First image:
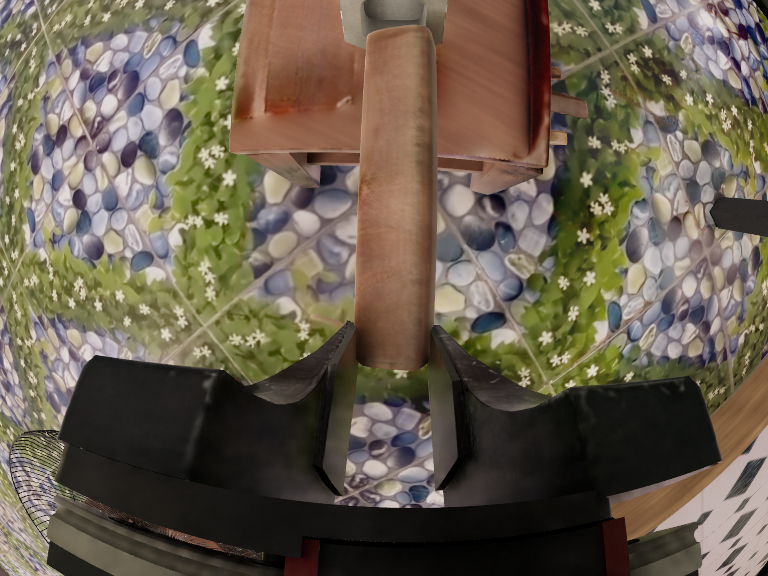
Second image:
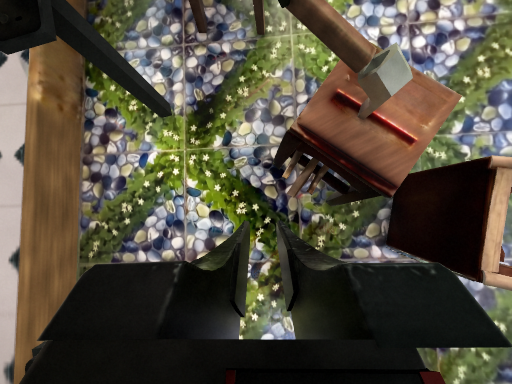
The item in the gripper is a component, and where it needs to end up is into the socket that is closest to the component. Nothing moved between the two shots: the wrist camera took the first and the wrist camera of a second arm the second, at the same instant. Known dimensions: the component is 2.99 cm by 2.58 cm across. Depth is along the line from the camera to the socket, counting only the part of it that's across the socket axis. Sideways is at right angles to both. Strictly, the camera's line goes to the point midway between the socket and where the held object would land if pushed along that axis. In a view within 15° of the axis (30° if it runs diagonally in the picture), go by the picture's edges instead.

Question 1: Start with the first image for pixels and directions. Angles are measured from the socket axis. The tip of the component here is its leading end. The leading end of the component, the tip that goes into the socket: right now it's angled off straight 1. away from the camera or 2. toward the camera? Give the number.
2
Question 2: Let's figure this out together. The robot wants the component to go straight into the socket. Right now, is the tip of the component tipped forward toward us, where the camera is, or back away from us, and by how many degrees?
Forward toward us, 12.9 degrees.
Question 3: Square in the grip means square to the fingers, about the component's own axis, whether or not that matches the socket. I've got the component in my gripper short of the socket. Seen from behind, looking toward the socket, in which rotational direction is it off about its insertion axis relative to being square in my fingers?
Counter-clockwise
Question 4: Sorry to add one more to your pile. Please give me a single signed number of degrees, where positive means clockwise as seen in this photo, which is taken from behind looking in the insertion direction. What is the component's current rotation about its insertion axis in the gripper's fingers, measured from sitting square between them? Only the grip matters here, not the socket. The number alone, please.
-15.4
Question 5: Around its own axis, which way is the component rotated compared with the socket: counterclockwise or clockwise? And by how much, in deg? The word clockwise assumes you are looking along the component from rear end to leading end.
Counterclockwise, 14.8°
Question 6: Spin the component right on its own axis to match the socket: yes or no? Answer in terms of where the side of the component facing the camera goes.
Yes
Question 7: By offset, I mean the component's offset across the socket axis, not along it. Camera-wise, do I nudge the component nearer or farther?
nearer
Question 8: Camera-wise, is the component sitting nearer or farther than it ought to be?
farther
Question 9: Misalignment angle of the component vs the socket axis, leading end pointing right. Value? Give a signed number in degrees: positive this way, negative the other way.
0.7
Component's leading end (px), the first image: (402, 39)
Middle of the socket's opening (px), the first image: (393, 20)
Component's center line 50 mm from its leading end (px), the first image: (400, 129)
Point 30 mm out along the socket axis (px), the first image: (392, 58)
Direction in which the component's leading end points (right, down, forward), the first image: [0.03, -1.00, -0.01]
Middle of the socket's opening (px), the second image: (375, 62)
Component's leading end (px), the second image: (367, 62)
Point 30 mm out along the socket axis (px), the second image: (364, 44)
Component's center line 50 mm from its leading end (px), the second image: (341, 38)
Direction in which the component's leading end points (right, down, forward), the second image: [0.81, 0.57, 0.14]
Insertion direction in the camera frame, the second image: [0.77, 0.53, 0.36]
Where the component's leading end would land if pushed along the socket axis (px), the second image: (370, 67)
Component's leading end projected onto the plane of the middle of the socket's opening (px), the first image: (402, 29)
